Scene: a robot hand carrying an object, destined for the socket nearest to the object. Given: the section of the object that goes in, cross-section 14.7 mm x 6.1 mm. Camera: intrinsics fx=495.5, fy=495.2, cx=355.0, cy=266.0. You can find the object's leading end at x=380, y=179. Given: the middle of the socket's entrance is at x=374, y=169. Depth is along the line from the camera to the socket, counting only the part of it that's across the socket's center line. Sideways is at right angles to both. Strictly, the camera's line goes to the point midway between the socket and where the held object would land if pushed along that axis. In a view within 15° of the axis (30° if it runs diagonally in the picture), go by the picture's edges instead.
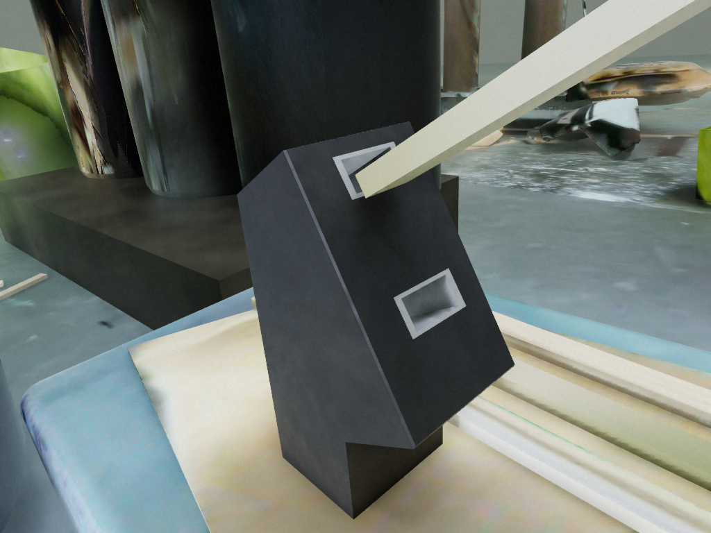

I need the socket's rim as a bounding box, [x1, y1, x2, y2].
[340, 146, 404, 193]

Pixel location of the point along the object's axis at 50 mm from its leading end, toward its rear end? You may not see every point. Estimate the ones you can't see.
x=560, y=66

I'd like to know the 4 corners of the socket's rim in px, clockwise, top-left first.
x=340, y=159, x=390, y=146, x=404, y=177, x=355, y=193

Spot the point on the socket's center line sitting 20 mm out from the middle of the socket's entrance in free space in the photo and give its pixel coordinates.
x=426, y=134

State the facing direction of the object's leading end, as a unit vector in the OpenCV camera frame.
[-0.55, 0.23, 0.80]

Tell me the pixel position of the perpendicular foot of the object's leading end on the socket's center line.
x=382, y=163

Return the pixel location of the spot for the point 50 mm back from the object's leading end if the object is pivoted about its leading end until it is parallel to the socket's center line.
x=560, y=67

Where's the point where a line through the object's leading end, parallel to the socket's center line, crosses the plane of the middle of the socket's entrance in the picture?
x=372, y=185

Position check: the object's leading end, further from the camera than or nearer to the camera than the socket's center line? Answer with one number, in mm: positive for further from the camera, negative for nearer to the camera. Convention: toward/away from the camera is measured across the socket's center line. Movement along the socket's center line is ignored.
-3

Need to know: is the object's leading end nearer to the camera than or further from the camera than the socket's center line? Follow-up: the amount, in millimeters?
Nearer, 3 mm

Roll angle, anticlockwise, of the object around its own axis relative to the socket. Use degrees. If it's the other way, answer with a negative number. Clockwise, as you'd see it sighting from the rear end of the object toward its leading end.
1

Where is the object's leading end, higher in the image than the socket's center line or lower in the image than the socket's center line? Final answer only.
Lower

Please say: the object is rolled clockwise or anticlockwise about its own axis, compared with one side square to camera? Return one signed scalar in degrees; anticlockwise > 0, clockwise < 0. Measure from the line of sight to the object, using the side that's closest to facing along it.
-9
